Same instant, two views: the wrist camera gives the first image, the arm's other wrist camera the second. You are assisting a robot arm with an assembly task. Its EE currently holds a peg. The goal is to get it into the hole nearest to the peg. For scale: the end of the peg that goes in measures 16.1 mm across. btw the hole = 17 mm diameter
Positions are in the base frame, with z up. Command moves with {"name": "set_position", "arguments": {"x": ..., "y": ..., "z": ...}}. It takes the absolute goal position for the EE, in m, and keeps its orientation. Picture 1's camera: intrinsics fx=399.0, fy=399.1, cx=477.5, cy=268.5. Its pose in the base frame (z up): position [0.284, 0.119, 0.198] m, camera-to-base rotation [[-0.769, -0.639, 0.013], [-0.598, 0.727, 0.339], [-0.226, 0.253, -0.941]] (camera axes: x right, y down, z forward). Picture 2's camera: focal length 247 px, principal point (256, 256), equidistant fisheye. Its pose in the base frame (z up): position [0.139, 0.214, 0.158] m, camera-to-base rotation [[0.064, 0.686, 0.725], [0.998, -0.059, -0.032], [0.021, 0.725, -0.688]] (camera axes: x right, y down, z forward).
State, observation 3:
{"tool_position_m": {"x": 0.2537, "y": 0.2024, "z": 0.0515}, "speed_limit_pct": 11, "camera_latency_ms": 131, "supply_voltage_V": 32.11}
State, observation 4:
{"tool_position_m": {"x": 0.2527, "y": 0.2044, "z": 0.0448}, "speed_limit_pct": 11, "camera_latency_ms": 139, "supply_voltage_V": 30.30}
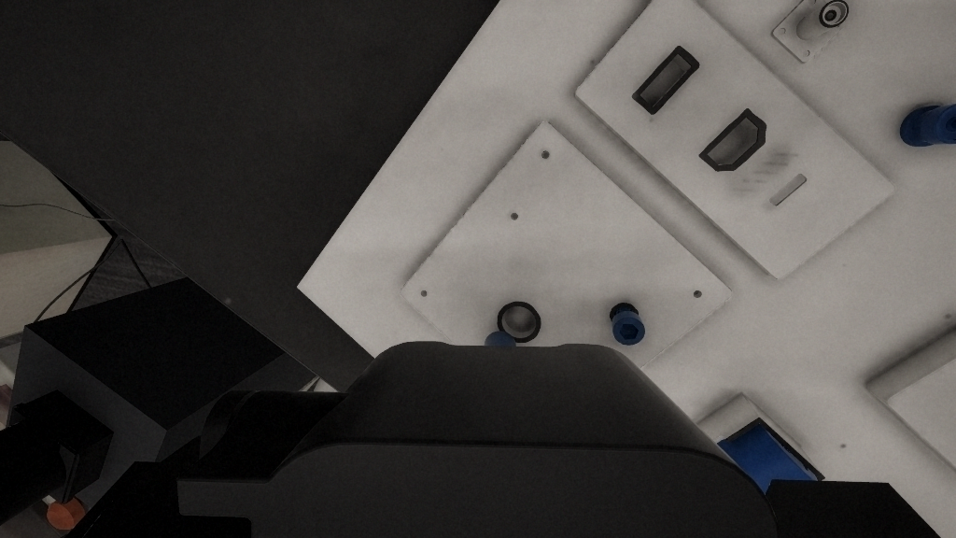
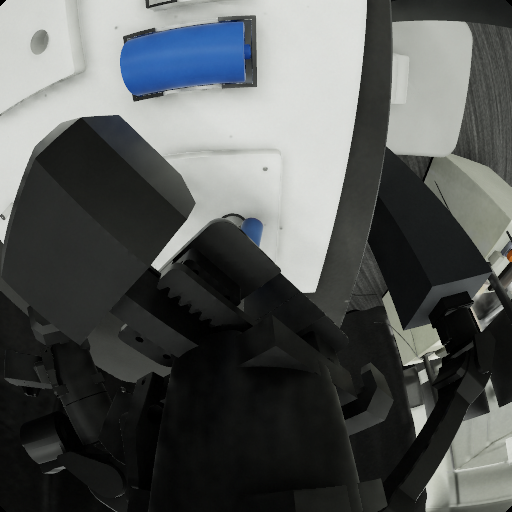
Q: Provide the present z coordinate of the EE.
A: 0.0448 m

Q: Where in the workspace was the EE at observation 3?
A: {"x": 0.2537, "y": 0.2024, "z": 0.0515}

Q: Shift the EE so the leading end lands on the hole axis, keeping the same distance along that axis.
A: {"name": "set_position", "arguments": {"x": 0.2532, "y": 0.1898, "z": 0.0448}}

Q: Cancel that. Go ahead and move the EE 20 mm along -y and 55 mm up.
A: {"name": "set_position", "arguments": {"x": 0.2527, "y": 0.1844, "z": 0.0998}}
